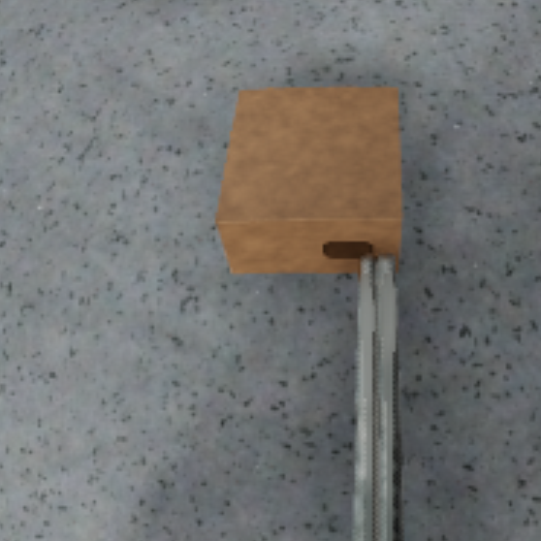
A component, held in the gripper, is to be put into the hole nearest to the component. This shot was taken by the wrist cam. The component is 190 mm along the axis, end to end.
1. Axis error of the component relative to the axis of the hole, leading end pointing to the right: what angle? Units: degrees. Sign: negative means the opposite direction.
-0.9
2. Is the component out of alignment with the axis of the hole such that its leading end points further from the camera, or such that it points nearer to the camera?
Nearer
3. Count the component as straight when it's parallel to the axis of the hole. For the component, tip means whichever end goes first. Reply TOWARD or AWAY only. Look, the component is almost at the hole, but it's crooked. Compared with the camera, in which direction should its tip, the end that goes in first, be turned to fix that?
AWAY
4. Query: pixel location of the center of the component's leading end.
x=377, y=255
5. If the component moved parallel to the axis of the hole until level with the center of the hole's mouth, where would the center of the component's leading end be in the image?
x=377, y=249
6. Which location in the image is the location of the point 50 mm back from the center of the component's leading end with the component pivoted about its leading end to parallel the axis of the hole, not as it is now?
x=375, y=455
